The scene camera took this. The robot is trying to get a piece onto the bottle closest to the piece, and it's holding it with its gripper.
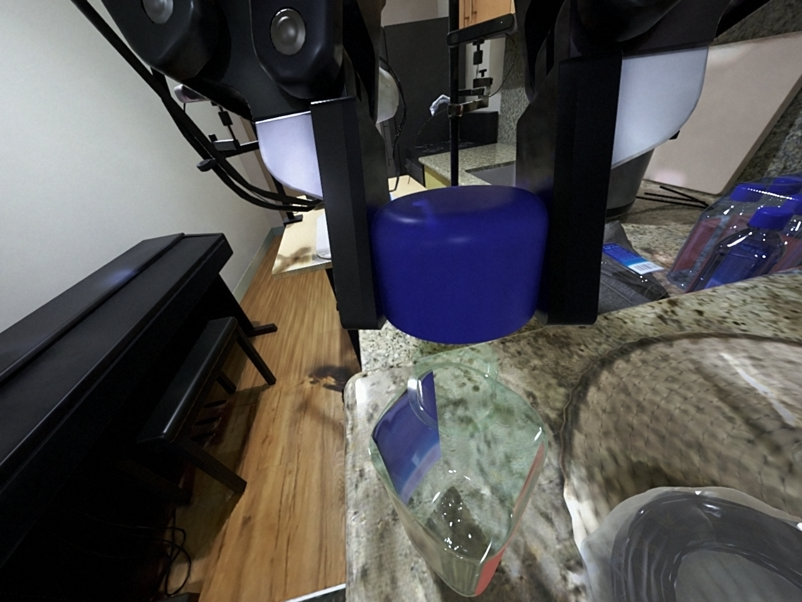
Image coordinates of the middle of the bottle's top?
(454, 359)
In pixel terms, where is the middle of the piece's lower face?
(454, 296)
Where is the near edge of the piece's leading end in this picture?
(455, 346)
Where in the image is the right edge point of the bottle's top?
(498, 360)
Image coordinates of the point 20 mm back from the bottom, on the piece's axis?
(453, 197)
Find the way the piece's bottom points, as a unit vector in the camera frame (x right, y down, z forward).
[0.12, 0.85, 0.52]
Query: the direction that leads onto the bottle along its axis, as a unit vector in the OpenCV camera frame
[0.13, 0.79, 0.60]
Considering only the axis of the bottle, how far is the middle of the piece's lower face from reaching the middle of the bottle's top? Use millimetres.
29.4 mm
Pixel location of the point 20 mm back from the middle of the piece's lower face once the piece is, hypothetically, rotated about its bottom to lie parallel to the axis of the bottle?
(453, 200)
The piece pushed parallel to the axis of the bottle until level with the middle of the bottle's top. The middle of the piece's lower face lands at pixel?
(455, 380)
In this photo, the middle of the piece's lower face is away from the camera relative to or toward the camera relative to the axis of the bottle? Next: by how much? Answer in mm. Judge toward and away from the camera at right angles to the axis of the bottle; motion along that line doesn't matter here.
toward, 7.3 mm
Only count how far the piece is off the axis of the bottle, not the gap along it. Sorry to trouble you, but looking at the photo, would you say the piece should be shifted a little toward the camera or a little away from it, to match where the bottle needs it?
away
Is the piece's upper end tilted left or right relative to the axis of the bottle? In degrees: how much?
0 degrees
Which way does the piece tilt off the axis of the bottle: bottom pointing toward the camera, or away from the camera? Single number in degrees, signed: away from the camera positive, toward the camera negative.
-6
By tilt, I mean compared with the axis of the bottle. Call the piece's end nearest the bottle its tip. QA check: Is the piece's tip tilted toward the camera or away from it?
The tip is tilted 6° toward the camera.
